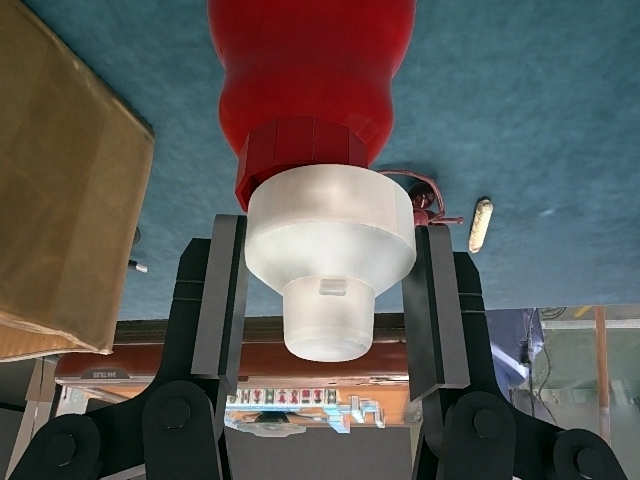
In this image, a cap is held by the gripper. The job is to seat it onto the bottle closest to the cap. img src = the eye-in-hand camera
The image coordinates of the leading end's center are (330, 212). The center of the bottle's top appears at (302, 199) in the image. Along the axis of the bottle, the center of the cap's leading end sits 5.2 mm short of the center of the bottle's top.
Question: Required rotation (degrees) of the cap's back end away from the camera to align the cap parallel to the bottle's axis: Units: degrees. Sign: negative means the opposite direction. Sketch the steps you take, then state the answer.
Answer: If it were straight, the cap would be seen about 59° from end-on
It's seen about 58° from end-on
Its back end leans 59 - 58 = 1° toward the camera, so its leading end points away from the camera
Answer: 1
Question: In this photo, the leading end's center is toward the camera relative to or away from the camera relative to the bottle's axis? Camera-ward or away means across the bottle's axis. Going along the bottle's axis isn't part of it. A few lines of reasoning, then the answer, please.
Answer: Leading end at (330, 212), bottle at (302, 199)
Gap along the axis ≈ 5.2 mm
Pushed straight on, it lands at (330, 195)
Its miss has a component of 5.3 px toward the camera
Scale that way ≈ 2.04 px/mm
Offset = 5.3 / 2.04 = 2.6 mm
Answer: toward
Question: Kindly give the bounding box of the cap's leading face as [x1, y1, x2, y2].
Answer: [249, 162, 411, 249]
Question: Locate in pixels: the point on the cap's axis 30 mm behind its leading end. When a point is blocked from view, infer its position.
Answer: (328, 325)
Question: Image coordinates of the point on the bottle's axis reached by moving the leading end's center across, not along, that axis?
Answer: (301, 216)
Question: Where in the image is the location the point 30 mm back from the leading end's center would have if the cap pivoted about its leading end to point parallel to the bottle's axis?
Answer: (328, 326)
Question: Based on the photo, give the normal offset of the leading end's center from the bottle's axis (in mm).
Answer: 7.7 mm
